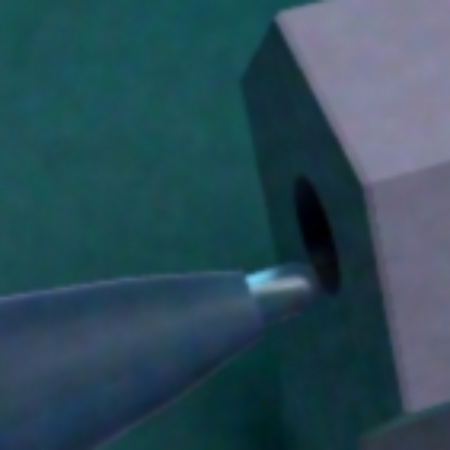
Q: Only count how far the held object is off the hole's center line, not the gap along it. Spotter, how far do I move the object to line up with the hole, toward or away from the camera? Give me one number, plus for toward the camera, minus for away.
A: -6.8 mm
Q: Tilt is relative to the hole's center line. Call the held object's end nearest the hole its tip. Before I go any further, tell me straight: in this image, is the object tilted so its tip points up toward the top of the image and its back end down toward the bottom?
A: Yes
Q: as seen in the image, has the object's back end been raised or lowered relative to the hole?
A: it's been lowered.
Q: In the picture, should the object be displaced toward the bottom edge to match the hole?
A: No
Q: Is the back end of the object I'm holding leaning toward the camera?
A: No.
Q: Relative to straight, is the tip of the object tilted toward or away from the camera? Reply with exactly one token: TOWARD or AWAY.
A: TOWARD
